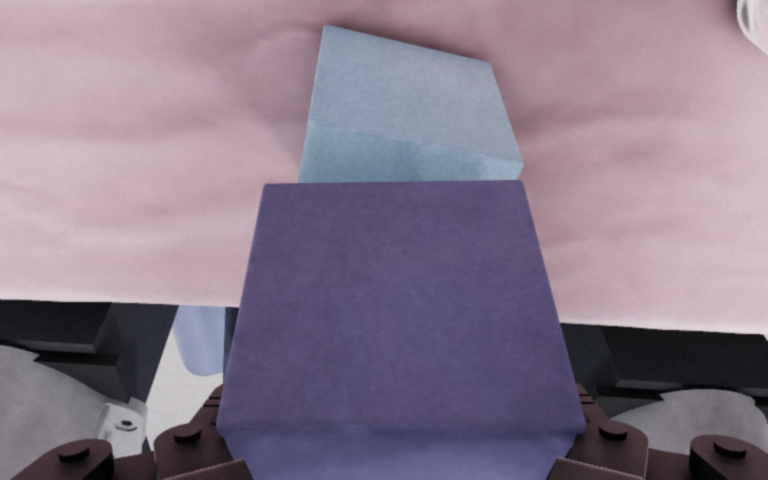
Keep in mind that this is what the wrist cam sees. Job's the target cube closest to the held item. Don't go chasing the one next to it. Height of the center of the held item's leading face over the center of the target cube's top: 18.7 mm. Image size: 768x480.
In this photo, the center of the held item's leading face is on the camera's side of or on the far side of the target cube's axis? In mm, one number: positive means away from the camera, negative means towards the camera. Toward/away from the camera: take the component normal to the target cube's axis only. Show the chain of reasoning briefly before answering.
Leading end at x=393, y=264, target cube at x=393, y=225
Gap along the axis ≈ 18.7 mm
Pushed straight on, it lands at x=392, y=225
Its miss has a component of 0.1 px towards the camera
Scale that way ≈ 2.18 px/mm
Offset = 0.1 / 2.18 = 0.0 mm
=> 0.0
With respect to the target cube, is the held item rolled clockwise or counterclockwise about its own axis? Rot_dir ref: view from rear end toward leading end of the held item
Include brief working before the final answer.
Across its leading end, its midline runs from x=283, y=265 to x=505, y=262
Matched to the target cube, that would run from x=282, y=246 to x=497, y=281
So it's rolled about 15° counterclockwise
=> Counterclockwise
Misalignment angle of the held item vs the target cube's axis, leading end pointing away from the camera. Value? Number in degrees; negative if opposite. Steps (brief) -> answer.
Leading end at x=393, y=264
50 mm back along its center line: x=395, y=412
If it were straight, that would be at x=399, y=405
The difference has a component of 6.4 px away from the camera
At about 2.05 px/mm, that's 6.4 / 2.05 = 3.1 mm
Its rear end leans asin(3.1 / 50) = 4° that way, so its leading end points towards the camera
=> -4
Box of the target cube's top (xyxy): [280, 120, 527, 303]
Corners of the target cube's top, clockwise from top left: x=306, y=120, x=527, y=164, x=456, y=303, x=280, y=276
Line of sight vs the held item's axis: 49°
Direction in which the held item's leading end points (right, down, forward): [0.00, -0.73, 0.69]
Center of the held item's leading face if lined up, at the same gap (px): x=394, y=264
